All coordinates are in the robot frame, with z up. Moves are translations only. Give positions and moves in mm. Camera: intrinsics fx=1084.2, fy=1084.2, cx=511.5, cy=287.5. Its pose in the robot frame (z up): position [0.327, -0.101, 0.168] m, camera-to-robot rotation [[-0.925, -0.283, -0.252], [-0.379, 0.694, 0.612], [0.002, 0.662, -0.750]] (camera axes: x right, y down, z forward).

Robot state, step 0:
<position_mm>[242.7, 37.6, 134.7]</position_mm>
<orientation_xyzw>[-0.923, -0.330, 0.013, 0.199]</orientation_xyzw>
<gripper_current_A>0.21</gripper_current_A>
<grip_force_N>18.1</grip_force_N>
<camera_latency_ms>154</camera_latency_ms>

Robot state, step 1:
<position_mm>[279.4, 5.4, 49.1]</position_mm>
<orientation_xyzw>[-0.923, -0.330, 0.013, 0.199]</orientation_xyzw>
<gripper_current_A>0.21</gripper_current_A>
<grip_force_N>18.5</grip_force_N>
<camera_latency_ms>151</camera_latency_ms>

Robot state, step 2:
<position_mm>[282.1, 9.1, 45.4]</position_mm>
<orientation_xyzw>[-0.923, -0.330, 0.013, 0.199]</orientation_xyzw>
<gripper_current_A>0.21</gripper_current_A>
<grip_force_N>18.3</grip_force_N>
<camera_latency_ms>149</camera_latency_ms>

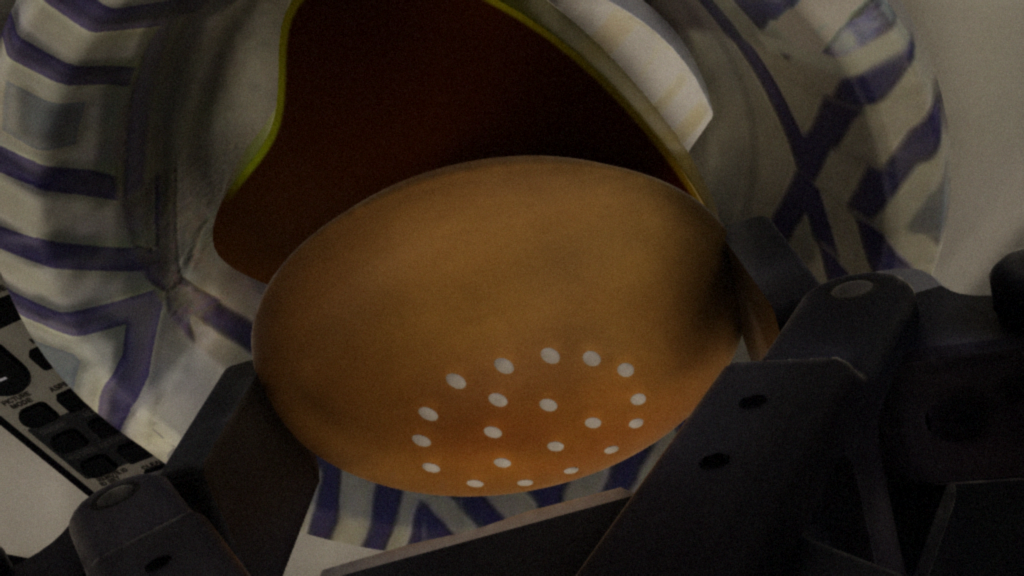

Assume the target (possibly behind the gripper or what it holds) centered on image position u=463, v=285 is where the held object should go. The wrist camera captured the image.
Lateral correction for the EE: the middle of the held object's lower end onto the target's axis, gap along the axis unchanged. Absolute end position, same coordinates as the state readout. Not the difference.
[286.8, 13.3, 45.4]
